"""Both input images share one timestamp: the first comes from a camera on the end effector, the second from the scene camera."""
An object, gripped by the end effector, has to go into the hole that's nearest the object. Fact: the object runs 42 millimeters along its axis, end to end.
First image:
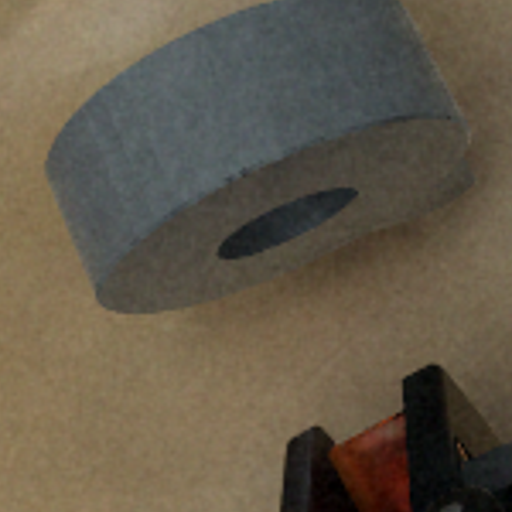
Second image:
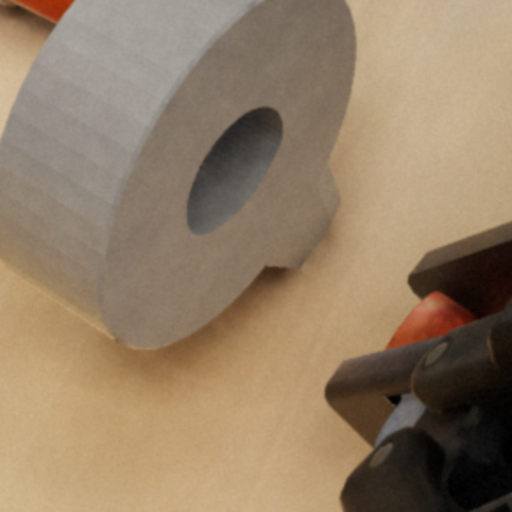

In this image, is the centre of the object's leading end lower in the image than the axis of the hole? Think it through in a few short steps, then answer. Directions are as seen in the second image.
Leading end at (403, 340), hole at (235, 169)
Gap along the axis ≈ 33.5 mm
Pushed straight in, it lands at (228, 235)
Its miss has a component of 60.8 px toward the bottom of the picture
Scale that way ≈ 6.37 px/mm
Offset = 60.8 / 6.37 = 9.5 mm
Answer: yes
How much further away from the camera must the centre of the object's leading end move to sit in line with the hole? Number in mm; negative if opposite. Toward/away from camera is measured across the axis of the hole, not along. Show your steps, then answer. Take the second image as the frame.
The second image: leading end at (403, 340), hole at (235, 169)
The first image: leading end at (379, 422), hole at (287, 223)
Let g be the gap along the axis, d the offset away from the second image's camera, and s the offset downward in the second image
s ≈ 9.5 mm
In the second image it looks 34.7 mm out along the axis: 0.91 g + 0.42 d - 0.01 s = 34.7
In the first image it looks -0.1 mm across the axis (right is positive): 0.67 d - 0.74 s = -0.1
Solving: g = 33.5 mm, d = 10.3 mm
Answer: -10.3
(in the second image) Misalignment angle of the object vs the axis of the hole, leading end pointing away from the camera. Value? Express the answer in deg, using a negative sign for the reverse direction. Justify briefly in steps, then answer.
Leading end at (403, 340)
10 mm back along its center line: (460, 376)
If it were straight, that would be at (459, 373)
The difference has a component of 2.5 px further from the camera
At about 1.99 px/mm, that's 2.5 / 1.99 = 1.3 mm
Its tail end leans asin(1.3 / 10) = 7° that way, so its leading end points nearer to the camera
Answer: -7
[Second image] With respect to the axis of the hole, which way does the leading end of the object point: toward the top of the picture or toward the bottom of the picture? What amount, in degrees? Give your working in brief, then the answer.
Leading end at (403, 340)
10 mm back along its center line: (460, 376)
If it were straight, that would be at (459, 373)
The difference has a component of 2.9 px toward the bottom of the picture
At about 6.71 px/mm, that's 2.9 / 6.71 = 0.4 mm
Its tail end leans asin(0.4 / 10) = 2° that way, so its leading end points toward the top of the picture
Answer: 2° up
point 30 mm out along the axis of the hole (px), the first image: (367, 395)
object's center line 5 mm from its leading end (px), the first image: (394, 449)
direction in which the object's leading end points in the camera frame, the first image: [-0.47, -0.88, -0.03]
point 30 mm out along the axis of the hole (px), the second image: (396, 262)
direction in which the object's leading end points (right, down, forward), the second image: [-0.77, -0.50, 0.39]
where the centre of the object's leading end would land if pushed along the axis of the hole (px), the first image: (296, 243)
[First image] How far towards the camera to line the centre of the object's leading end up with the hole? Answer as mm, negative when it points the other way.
14.1
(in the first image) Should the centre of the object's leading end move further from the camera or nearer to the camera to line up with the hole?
nearer
